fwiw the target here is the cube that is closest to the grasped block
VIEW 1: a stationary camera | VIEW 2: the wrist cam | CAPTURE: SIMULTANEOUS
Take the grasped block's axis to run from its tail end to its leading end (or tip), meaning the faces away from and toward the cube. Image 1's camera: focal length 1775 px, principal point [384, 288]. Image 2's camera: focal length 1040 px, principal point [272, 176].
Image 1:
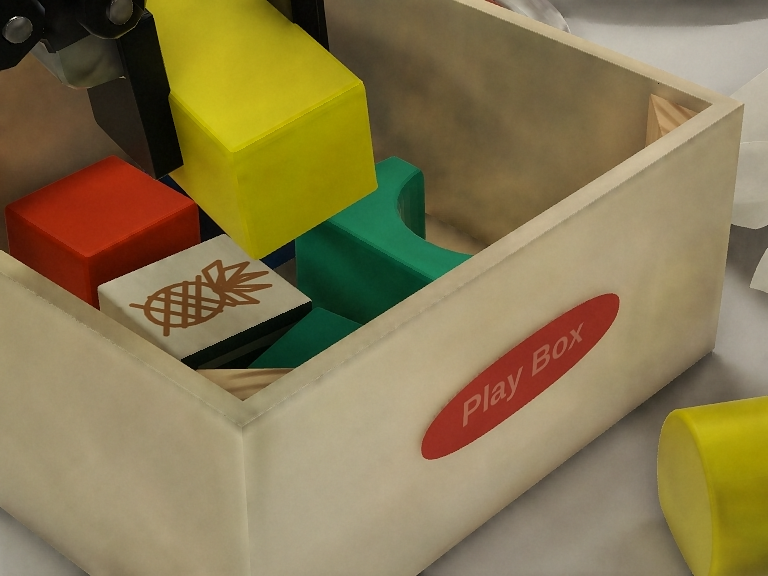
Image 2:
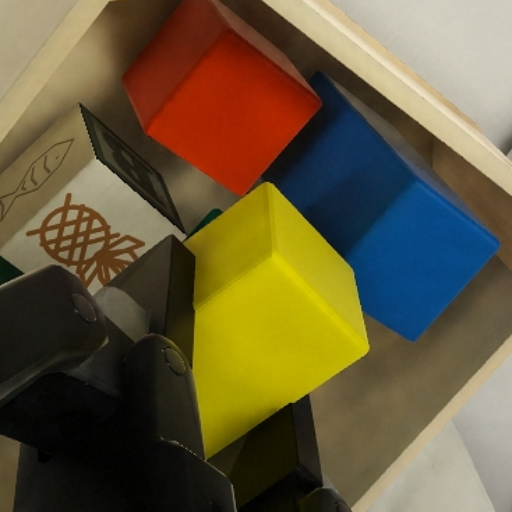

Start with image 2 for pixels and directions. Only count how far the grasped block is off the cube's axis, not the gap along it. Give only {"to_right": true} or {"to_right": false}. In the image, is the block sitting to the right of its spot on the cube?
{"to_right": true}
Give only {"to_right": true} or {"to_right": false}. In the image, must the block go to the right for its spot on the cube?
{"to_right": false}
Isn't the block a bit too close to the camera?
No
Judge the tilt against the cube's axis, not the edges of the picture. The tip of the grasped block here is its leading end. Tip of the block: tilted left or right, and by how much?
Right by 13°
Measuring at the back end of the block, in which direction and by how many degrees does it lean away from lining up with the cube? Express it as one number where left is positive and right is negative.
+13°
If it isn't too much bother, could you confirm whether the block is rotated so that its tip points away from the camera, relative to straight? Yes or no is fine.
Yes
